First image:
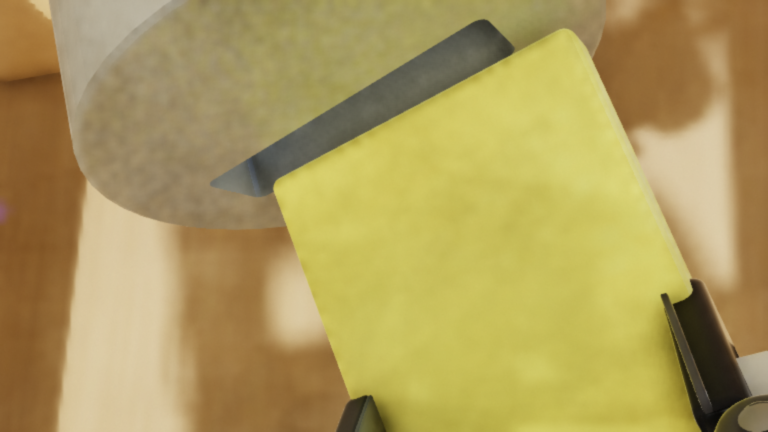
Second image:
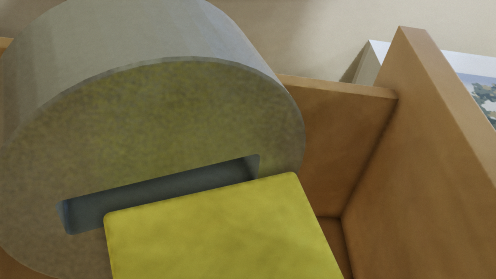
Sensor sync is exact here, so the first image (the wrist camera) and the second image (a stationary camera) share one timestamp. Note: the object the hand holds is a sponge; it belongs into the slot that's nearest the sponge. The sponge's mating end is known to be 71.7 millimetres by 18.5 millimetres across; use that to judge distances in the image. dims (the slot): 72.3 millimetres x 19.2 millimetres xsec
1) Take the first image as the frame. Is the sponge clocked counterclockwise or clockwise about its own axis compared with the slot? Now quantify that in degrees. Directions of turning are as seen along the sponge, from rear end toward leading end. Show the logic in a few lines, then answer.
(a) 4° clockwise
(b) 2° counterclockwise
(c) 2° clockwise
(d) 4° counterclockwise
Across its leading end, its midline runs from (289, 182) to (575, 31)
Matched to the slot, that would run from (291, 182) to (574, 30)
So it's rolled about 2° clockwise
Answer: c

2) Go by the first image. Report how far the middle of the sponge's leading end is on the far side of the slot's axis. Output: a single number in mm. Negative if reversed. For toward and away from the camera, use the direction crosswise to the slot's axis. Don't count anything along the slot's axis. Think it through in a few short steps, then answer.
The first image: leading end at (418, 113), slot at (354, 121)
The second image: leading end at (203, 199), slot at (167, 192)
Let g be the gap along the axis, d the offset away from the first image's camera, and s the offset to the right in the first image
s ≈ 13.4 mm
In the first image it looks 2.7 mm out along the axis: 0.89 g + 0.46 d - 0.02 s = 2.7
In the second image it looks 11.9 mm across the axis (right is positive): -0.52 d + 0.85 s = 11.9
Solving: g = 3.8 mm, d = -1.0 mm
Answer: -1.0

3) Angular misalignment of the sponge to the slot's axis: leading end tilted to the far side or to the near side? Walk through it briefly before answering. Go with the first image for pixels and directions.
If it were straight, the sponge would be seen about 64° from end-on
It's seen about 76° from end-on
Its rear end leans 76 - 64 = 12° to the far side, so its leading end points to the near side
Answer: near side

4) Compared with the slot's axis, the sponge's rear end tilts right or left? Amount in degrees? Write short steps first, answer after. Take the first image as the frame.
Leading end at (418, 113)
50 mm back along its center line: (511, 335)
If it were straight, that would be at (499, 338)
The difference has a component of 14.9 px right
At about 5.11 px/mm, that's 14.9 / 5.11 = 2.9 mm
Its rear end leans asin(2.9 / 50) = 3° that way, so its leading end points left
Answer: right, 3°
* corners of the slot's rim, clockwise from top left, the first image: (205, 184), (482, 14), (518, 50), (260, 199)
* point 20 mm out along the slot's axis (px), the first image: (381, 203)
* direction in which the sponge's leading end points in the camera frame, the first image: [-0.37, -0.92, 0.13]
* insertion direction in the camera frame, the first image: [-0.29, -0.90, 0.33]
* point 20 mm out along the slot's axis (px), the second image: (182, 237)
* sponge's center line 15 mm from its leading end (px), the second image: (215, 236)
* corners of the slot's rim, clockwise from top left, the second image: (53, 202), (260, 151), (256, 185), (67, 236)
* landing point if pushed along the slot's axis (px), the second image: (200, 192)
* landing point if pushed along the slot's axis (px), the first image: (413, 98)

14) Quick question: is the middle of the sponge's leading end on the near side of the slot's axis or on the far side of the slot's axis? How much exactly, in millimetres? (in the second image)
far side, 7.0 mm

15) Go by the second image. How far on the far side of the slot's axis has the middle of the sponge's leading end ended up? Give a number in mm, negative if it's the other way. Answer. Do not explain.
7.0
